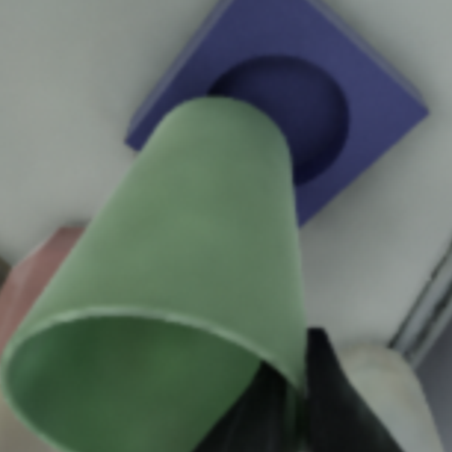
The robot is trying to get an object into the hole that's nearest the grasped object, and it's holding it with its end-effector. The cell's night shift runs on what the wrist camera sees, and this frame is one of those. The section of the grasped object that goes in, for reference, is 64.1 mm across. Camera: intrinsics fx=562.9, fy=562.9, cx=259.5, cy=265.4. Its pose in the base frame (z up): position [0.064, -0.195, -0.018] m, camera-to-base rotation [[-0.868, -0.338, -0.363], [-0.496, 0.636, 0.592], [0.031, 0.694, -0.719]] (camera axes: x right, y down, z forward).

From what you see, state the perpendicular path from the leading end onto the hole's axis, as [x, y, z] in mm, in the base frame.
[-16.9, -17.9, 0.0]
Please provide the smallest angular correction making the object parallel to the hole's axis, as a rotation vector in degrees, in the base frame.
[4, -6, 0]
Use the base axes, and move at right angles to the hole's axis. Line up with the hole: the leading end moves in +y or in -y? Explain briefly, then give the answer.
Move right ≈ 23.6 mm, along [-0.86, -0.51, 0.00]
Move away from the camera ≈ -6.8 mm, along [-0.51, 0.86, 0.00]
y: 23.6 × -0.51 + -6.8 × 0.86 = -17.9 mm
Final answer: -y
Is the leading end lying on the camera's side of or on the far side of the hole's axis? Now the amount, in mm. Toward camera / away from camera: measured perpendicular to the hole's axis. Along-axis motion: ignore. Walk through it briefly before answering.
Leading end at (222, 158), hole at (274, 128)
Gap along the axis ≈ 12.1 mm
Pushed straight in, it lands at (222, 143)
Its miss has a component of 13.3 px away from the camera
Scale that way ≈ 1.94 px/mm
Offset = 13.3 / 1.94 = 6.9 mm
Final answer: Far side, 6.9 mm
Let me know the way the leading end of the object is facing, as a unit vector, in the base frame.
[-0.11, -0.06, -0.99]
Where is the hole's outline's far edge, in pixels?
(273, 190)
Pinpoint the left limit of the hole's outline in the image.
(198, 130)
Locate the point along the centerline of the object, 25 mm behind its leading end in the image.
(213, 191)
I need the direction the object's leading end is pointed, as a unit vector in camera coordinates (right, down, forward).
[0.10, -0.69, 0.72]
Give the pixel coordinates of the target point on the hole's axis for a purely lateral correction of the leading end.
(275, 143)
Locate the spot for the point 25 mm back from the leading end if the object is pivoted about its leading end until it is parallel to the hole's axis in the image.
(221, 191)
